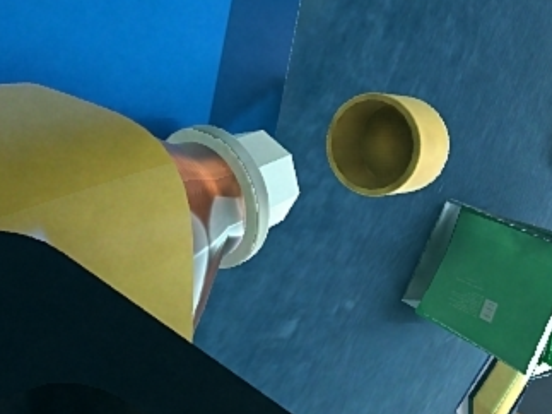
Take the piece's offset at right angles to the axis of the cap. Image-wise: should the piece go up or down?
Up
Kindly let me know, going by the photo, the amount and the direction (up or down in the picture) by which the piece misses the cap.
Down, 7.2 mm
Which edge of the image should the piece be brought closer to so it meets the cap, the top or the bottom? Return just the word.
top
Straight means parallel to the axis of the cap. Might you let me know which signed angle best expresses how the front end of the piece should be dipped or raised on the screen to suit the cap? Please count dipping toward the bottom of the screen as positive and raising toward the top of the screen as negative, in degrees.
+13°
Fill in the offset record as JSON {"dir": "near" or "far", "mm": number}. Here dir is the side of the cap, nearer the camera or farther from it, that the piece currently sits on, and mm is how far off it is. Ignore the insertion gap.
{"dir": "far", "mm": 9.3}
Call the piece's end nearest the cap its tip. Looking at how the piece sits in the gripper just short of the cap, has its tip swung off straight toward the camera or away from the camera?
Its tip has swung 4° away from the camera.
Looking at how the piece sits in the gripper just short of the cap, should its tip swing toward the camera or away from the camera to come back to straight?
Its tip should swing 4° toward the camera.
